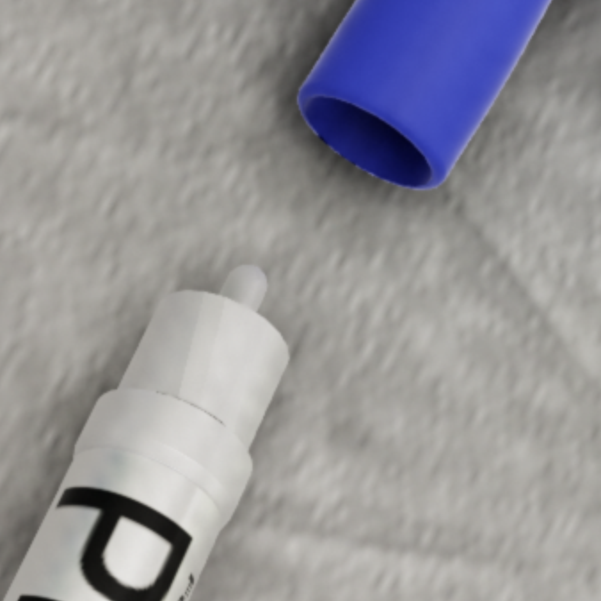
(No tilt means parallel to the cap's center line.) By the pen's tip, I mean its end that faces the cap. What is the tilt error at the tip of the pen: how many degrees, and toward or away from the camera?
15.4° away from the camera

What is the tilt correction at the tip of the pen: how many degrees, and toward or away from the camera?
15.4° toward the camera

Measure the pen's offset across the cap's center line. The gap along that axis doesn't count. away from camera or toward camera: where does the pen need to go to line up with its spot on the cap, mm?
away from camera, 5 mm

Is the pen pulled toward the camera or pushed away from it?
pulled

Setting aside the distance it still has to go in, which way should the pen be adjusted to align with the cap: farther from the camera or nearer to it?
Farther

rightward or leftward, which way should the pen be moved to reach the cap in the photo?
rightward

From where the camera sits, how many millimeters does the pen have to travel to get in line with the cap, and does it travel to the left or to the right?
3 mm, to the right

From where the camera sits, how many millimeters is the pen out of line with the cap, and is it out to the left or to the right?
3 mm, to the left

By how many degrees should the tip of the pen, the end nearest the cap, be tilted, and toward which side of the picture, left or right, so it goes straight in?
6.1° to the right
